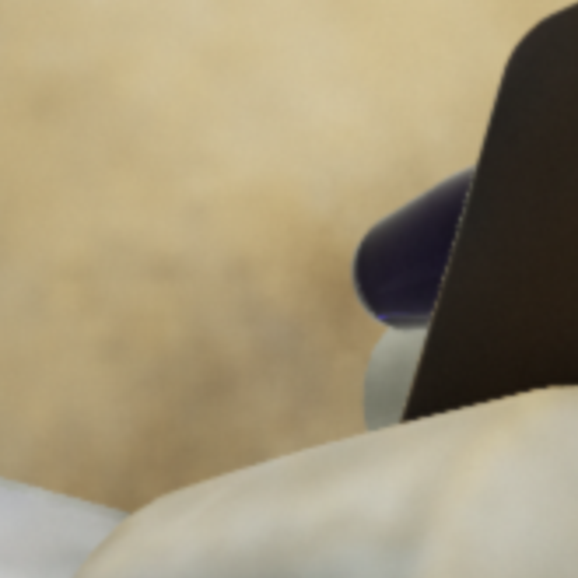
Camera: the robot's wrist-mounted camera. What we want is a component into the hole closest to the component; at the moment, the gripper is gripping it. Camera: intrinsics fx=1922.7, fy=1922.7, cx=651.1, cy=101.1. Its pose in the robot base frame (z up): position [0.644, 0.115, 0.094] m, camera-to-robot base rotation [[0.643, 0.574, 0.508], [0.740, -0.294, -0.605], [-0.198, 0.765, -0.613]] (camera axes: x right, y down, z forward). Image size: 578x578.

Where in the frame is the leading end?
(380, 282)
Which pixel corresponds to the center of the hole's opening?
(440, 412)
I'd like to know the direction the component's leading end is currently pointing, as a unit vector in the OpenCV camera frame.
[-0.76, 0.28, 0.59]
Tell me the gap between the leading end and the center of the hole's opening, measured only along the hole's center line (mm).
2.2 mm
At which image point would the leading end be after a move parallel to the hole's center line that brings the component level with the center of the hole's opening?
(351, 292)
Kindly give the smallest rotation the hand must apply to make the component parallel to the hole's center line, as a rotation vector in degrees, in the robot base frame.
[0, 0, 1]
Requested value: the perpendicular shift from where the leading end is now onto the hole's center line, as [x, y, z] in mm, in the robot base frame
[7.7, -0.1, 2.8]
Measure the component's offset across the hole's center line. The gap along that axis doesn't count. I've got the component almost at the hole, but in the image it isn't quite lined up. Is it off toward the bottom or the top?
top
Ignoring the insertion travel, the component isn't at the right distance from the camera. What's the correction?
Move it farther from the camera.
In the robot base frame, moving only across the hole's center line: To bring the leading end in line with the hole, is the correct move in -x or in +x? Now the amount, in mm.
+x, 7.7 mm
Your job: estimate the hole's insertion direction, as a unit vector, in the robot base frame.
[-0.01, -1.00, 0.00]
